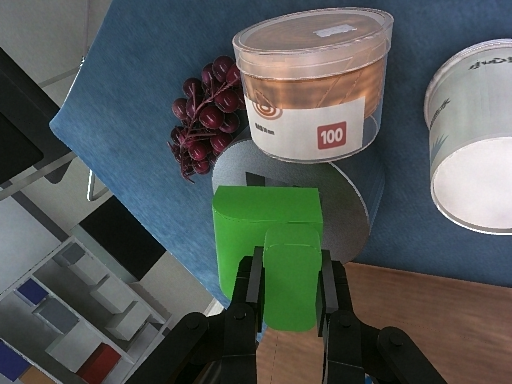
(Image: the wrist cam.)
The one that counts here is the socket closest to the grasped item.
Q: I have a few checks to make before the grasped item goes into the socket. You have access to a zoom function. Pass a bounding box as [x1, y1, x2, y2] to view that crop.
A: [170, 50, 430, 310]
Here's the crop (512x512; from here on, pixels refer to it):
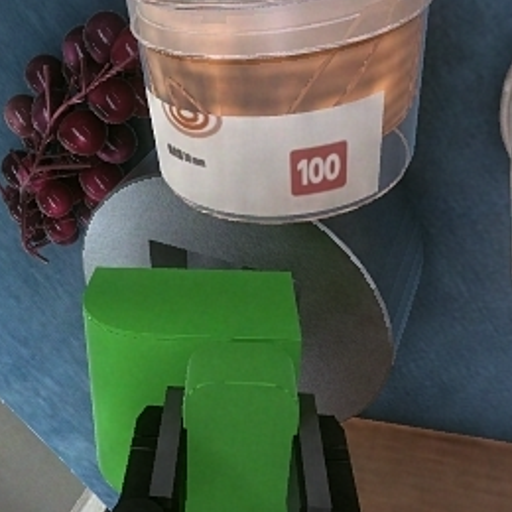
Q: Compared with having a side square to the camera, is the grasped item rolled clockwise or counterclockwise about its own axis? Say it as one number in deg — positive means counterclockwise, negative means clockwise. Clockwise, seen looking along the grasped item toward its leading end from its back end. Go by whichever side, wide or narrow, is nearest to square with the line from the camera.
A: 6
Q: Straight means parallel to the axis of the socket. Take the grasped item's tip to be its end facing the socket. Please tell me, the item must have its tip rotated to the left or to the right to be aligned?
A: To the right.
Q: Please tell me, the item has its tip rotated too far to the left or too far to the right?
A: Too far to the left.
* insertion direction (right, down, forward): [0.46, -0.61, 0.65]
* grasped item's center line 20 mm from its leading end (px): [187, 387]
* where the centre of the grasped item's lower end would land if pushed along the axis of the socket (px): [238, 277]
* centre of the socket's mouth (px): [221, 318]
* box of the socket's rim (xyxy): [148, 238, 302, 392]
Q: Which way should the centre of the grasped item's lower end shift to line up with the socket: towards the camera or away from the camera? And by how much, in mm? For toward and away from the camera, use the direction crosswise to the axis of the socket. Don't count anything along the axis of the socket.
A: 25.5 mm away
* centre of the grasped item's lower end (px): [192, 350]
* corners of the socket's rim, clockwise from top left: [148, 238], [302, 282], [288, 392], [158, 346]
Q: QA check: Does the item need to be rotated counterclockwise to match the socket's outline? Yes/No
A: No
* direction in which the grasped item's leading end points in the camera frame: [0.10, -0.46, 0.88]
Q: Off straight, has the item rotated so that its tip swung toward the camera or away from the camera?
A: Away from the camera
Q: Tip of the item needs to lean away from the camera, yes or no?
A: No
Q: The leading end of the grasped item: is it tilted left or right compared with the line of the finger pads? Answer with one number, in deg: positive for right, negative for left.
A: 0
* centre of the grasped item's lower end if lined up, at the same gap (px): [176, 390]
